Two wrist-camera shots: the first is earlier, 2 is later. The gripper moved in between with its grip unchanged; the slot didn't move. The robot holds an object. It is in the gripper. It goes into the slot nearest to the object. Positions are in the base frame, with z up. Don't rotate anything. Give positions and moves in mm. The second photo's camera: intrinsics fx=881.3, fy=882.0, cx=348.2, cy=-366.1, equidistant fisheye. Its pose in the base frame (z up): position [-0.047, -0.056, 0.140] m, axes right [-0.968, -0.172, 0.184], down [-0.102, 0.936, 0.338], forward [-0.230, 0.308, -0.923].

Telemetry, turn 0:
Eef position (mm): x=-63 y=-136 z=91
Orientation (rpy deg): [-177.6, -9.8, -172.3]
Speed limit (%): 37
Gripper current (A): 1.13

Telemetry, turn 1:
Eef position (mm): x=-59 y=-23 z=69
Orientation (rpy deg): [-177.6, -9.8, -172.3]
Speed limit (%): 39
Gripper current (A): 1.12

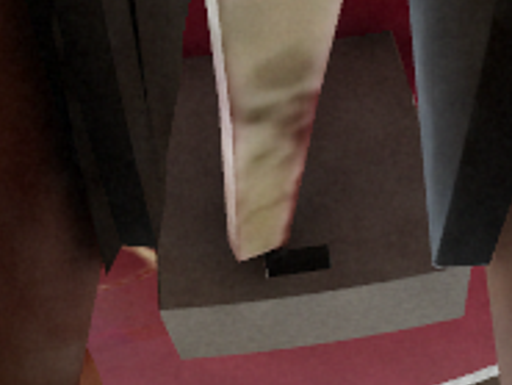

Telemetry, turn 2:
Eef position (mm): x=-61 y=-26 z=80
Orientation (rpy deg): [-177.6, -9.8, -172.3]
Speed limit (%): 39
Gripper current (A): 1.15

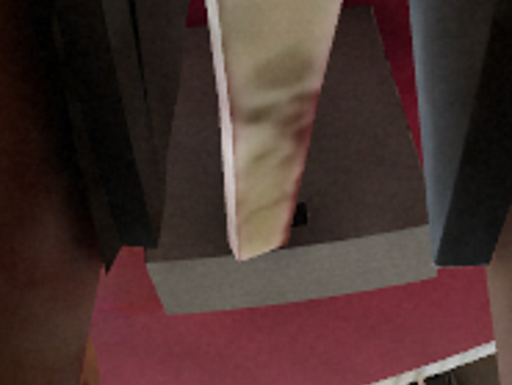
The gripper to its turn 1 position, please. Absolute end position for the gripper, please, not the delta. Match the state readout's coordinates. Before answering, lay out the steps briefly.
Now at x=-61 y=-26 z=80
Move by x=2 y=3 z=-11
x: -61 + 2 = -59
y: -26 + 3 = -23
z: 80 - 11 = 69
Final answer: x=-59 y=-23 z=69

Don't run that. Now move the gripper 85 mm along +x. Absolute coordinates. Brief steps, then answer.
Now at x=-61 y=-26 z=80
Move by x=85 y=0 z=0
x: -61 + 85 = 24
y: -26 + 0 = -26
z: 80 + 0 = 80
Final answer: x=24 y=-26 z=80
